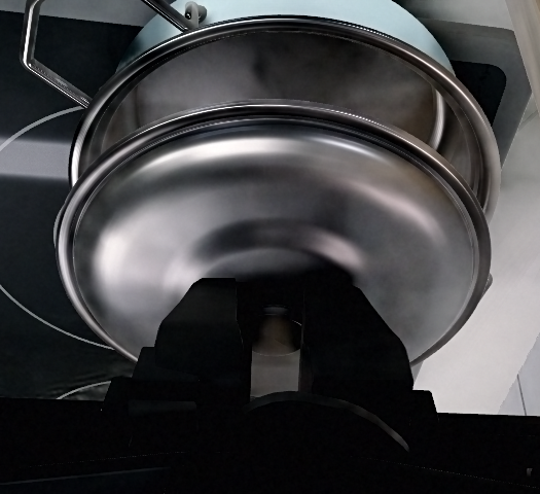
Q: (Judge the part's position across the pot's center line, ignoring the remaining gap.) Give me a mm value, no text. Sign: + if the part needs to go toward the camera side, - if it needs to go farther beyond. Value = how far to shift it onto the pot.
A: -4
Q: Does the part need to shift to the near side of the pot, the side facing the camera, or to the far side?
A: far
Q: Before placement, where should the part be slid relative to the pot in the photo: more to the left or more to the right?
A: It should be slid more to the right.
